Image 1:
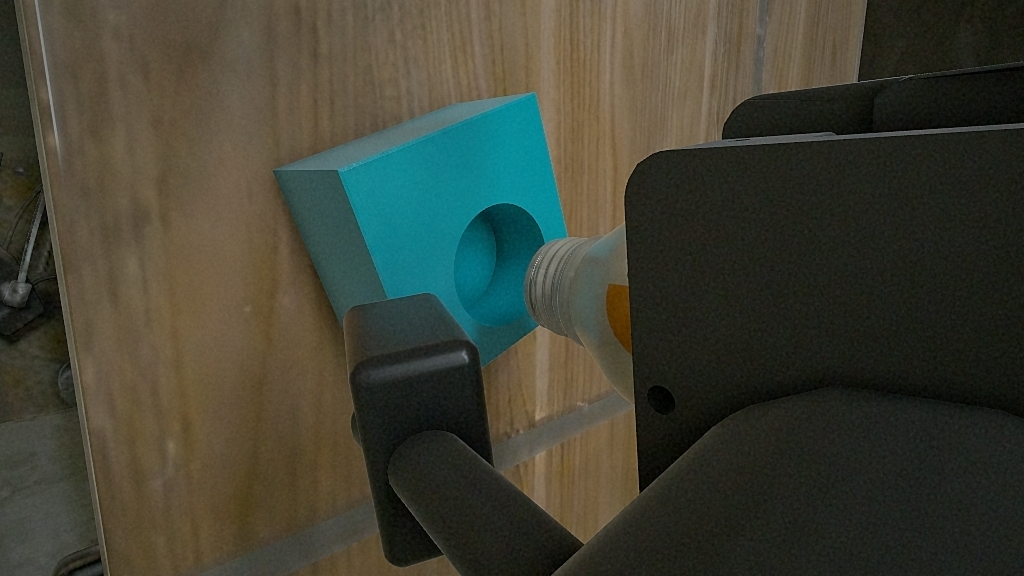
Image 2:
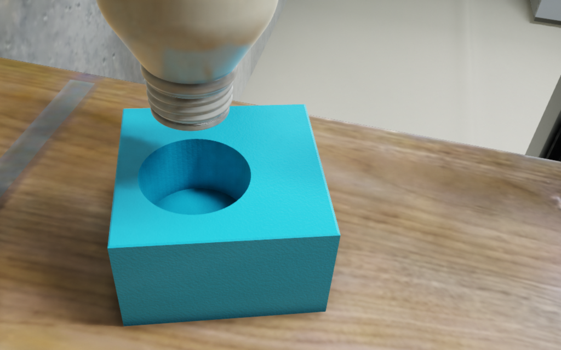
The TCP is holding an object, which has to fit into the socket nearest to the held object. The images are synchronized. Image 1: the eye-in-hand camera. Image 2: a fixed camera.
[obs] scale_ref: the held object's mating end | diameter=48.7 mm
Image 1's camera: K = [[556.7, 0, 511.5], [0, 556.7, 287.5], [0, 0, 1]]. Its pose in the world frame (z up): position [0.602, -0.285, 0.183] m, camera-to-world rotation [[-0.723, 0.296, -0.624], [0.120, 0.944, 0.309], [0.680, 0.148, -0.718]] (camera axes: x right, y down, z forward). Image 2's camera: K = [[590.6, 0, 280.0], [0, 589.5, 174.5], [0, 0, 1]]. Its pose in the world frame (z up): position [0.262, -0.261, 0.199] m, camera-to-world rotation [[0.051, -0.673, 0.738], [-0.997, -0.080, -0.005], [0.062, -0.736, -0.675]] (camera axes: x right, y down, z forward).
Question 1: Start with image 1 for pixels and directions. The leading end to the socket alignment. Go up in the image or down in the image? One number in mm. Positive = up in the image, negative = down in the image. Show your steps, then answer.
Leading end at (556, 284), socket at (503, 265)
Gap along the axis ≈ 33.5 mm
Pushed straight in, it lands at (495, 272)
Its miss has a component of 7.8 px down in the image
Scale that way ≈ 2.44 px/mm
Offset = 7.8 / 2.44 = 3.2 mm
Answer: 3.2
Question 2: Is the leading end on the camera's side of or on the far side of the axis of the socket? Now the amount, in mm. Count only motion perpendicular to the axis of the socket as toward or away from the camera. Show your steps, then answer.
Image 1: leading end at (556, 284), socket at (503, 265)
Image 2: leading end at (190, 108), socket at (195, 174)
Let g be the gap along the axis, d the offset away from image 1's camera, and s the offset downward in image 1
s ≈ 3.2 mm
In image 1 it looks 20.2 mm out along the axis: 0.68 g + 0.73 d - 0.01 s = 20.2
In image 2 it looks 27.9 mm out along the axis: 0.74 g - 0.56 d + 0.38 s = 27.9
Solving: g = 33.5 mm, d = -3.4 mm
Answer: 3.4 mm to the camera's side
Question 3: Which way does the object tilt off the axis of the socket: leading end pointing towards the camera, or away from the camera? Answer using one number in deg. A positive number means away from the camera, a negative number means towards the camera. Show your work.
If it were straight, the object would be seen about 49° from end-on
It's seen about 46° from end-on
Its rear end leans 49 - 46 = 3° towards the camera, so its leading end points away from the camera
Answer: 3
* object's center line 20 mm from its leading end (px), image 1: (598, 292)
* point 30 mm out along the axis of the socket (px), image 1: (557, 275)
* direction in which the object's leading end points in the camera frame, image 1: [-0.65, -0.14, 0.74]
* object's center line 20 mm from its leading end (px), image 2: (189, 67)
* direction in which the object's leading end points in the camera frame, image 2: [-0.08, 0.76, 0.65]
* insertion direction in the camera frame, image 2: [-0.06, 0.74, 0.67]
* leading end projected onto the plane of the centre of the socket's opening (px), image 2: (193, 167)
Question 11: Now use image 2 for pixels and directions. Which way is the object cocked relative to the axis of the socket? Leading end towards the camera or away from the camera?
towards
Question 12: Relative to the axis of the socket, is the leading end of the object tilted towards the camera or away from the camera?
towards
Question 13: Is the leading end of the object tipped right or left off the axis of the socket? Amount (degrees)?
2 degrees left
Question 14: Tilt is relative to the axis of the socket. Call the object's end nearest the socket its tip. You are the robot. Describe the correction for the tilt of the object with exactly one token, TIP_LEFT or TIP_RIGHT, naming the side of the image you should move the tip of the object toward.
TIP_RIGHT
